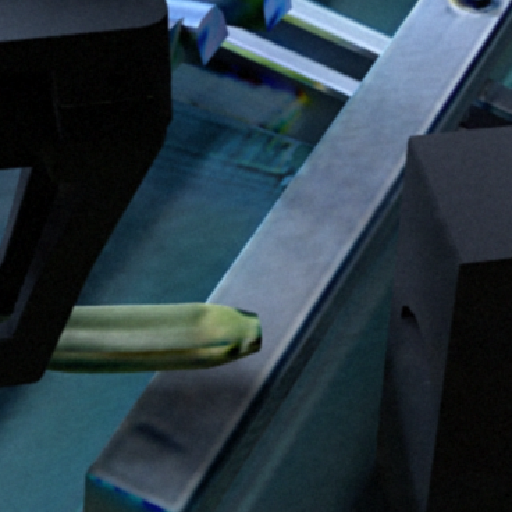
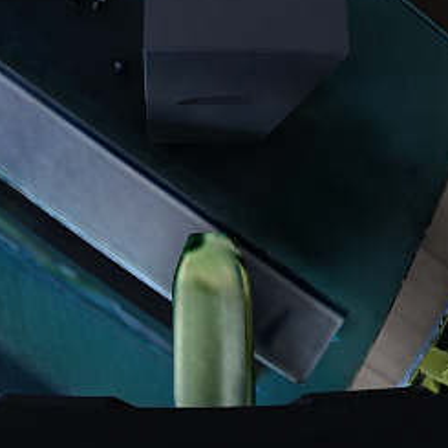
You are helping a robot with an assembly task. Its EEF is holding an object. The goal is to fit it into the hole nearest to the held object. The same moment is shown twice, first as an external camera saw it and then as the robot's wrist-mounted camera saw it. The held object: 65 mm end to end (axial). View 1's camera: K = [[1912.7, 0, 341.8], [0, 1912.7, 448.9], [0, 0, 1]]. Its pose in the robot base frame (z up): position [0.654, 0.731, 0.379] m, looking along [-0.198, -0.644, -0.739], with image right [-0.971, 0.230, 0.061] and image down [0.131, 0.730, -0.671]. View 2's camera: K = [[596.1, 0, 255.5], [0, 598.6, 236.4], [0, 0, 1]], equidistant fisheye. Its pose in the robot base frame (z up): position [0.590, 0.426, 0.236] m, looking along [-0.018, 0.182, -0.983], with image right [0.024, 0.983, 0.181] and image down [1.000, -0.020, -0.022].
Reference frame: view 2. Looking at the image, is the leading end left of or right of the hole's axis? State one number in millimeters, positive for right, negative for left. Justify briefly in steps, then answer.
Leading end at (211, 233), hole at (224, 100)
Gap along the axis ≈ 34.3 mm
Pushed straight in, it lands at (209, 95)
Its miss has a component of 14.8 px left
Scale that way ≈ 3.92 px/mm
Offset = 14.8 / 3.92 = 3.8 mm
Final answer: -3.8
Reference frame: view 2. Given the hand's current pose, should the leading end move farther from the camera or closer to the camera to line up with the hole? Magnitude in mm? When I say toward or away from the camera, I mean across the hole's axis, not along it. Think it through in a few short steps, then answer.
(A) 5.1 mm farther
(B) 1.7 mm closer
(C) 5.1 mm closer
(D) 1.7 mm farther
View 2: leading end at (211, 233), hole at (224, 100)
View 1: leading end at (259, 328), hole at (416, 338)
Let g be the gap along the axis, d the offset away from view 2's camera, and s the offset to the right in view 2
s ≈ -3.8 mm
In view 2 it looks 32.0 mm out along the axis: 0.97 g + 0.24 d = 32.0
In view 1 it looks -6.4 mm across the axis (down is positive): 0.78 d + 0.63 s = -6.4
Solving: g = 34.3 mm, d = -5.1 mm
Final answer: A
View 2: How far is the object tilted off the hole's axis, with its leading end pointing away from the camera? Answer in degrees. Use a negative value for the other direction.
5
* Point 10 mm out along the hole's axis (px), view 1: (372, 344)
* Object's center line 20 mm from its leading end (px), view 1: (167, 332)
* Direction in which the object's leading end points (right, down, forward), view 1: [0.97, -0.06, 0.24]
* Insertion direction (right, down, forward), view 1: [0.97, -0.13, 0.20]
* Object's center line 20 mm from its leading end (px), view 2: (212, 315)
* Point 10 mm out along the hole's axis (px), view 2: (224, 138)
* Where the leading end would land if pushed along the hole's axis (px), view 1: (412, 309)
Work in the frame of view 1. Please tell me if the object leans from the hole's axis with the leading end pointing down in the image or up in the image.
Down
